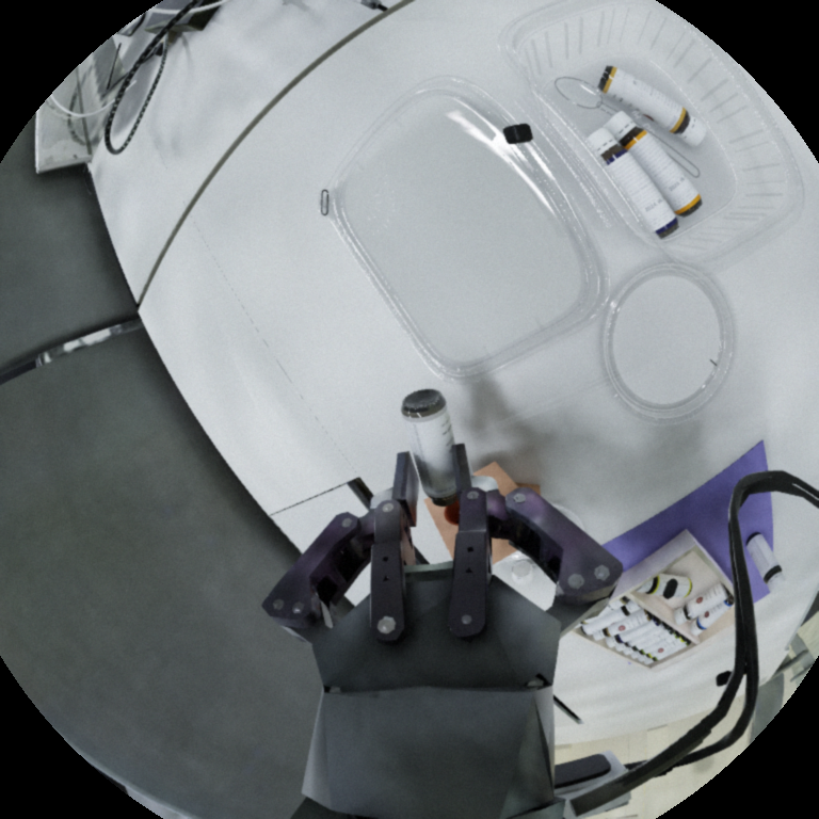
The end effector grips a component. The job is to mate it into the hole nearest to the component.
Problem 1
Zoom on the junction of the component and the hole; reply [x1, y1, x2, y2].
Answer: [300, 330, 560, 590]
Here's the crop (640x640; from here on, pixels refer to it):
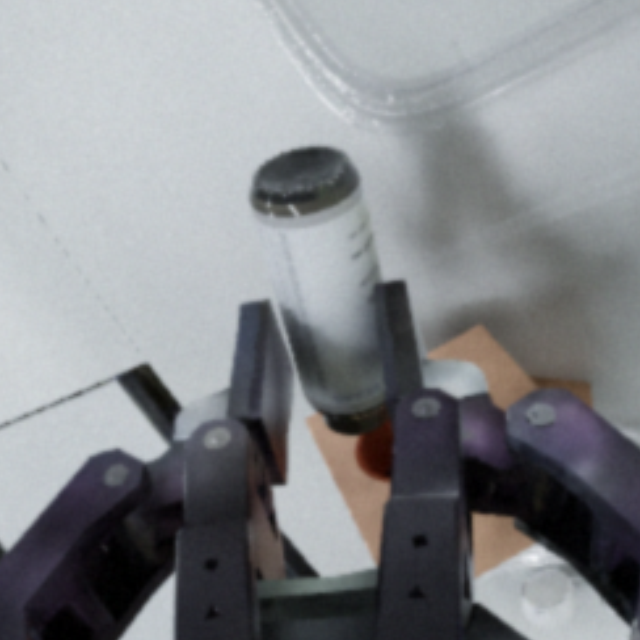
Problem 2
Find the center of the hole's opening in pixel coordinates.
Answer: (402, 441)
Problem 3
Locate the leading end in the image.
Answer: (357, 409)
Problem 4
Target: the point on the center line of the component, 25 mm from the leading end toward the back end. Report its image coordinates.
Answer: (340, 335)
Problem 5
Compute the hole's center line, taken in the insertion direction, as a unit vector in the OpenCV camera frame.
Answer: [0.38, 0.80, 0.46]
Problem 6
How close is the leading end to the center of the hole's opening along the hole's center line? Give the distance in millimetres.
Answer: 25 mm
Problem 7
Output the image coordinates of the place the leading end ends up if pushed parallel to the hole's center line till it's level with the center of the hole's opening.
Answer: (386, 467)
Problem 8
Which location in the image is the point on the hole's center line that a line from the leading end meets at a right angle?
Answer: (375, 382)
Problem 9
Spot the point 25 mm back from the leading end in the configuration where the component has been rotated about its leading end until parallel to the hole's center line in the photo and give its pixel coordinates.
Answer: (324, 340)
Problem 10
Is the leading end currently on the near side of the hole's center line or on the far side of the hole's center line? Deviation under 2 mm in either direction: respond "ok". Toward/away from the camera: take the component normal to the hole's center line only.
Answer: near side
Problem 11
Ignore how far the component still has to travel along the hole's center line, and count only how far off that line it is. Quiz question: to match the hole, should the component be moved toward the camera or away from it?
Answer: Away from it
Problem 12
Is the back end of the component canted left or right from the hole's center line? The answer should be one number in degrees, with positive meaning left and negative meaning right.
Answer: -9
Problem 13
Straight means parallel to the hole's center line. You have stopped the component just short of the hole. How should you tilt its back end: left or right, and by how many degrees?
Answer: Left, 9°
